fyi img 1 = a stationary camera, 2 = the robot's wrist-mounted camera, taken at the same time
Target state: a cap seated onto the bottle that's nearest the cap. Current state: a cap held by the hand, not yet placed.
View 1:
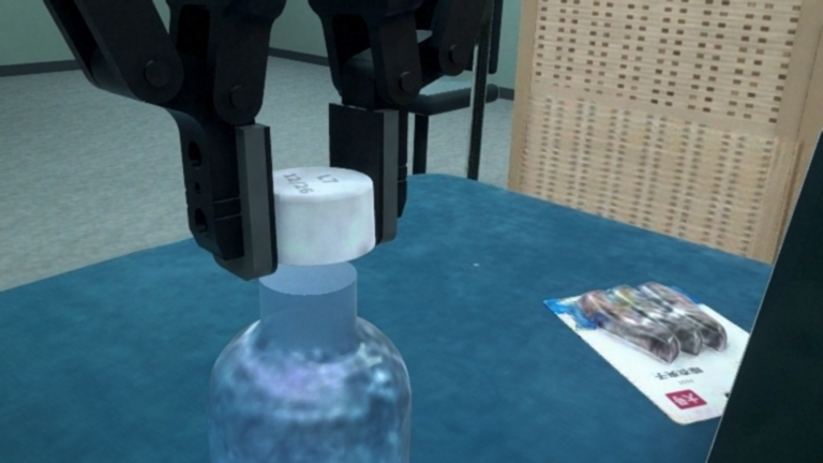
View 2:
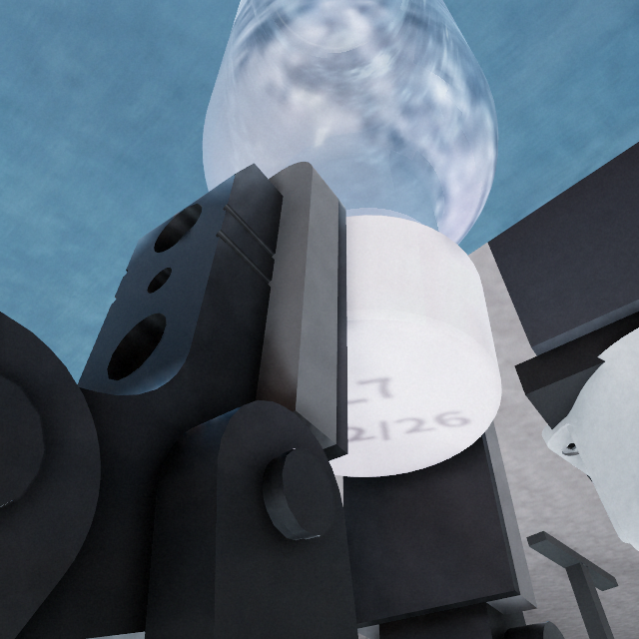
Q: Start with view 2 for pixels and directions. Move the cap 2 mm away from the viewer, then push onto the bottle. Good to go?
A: No. Swing the cap's back end 3.2 degrees to the right, pivoting on its leading end. Then make that move, and guide it straight on.
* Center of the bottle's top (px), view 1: (308, 273)
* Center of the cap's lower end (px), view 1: (314, 244)
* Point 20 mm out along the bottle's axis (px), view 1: (307, 202)
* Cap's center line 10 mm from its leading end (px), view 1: (312, 207)
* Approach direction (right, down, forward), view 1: [-0.04, 0.93, 0.36]
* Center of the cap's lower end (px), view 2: (364, 310)
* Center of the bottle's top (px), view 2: (361, 281)
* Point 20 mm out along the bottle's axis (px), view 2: (374, 383)
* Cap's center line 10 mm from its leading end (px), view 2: (367, 365)
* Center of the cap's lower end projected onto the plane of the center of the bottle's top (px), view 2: (359, 272)
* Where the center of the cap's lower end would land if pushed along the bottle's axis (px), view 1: (314, 272)
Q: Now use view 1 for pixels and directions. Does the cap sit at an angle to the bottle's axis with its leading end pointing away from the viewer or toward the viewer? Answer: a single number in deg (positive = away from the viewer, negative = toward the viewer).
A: -3.1
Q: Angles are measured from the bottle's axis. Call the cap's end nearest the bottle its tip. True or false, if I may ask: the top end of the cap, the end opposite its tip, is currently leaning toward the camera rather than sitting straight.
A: False
